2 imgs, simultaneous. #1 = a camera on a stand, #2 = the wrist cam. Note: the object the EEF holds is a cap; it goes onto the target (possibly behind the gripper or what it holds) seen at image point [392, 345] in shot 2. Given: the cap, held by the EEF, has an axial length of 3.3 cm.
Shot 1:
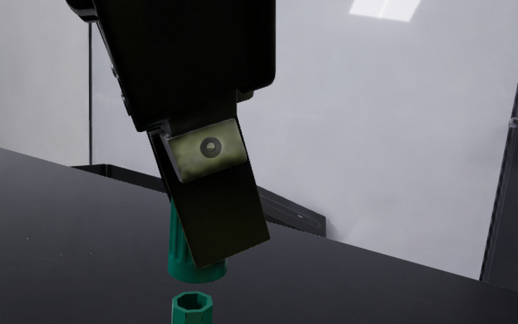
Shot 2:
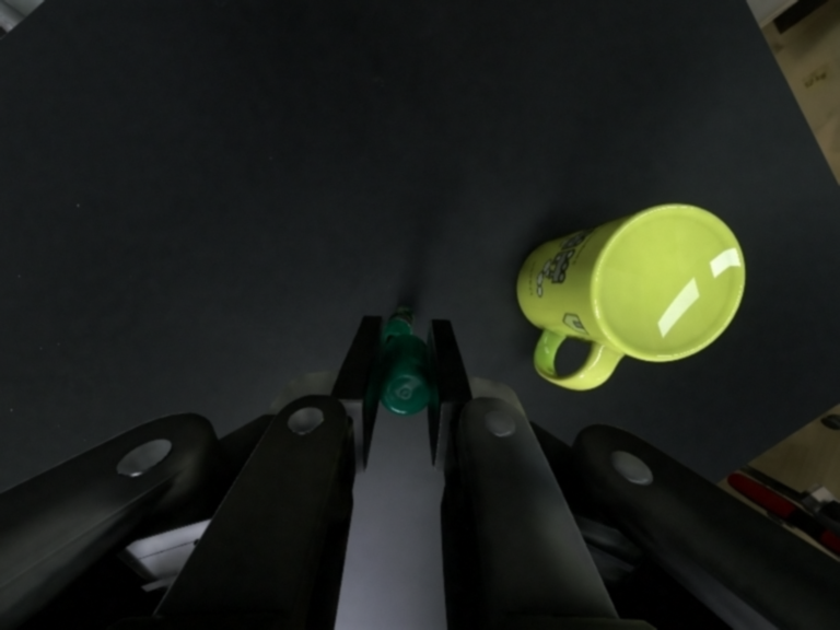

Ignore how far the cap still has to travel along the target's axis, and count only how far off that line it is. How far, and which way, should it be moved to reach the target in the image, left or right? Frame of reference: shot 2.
6.6 mm left
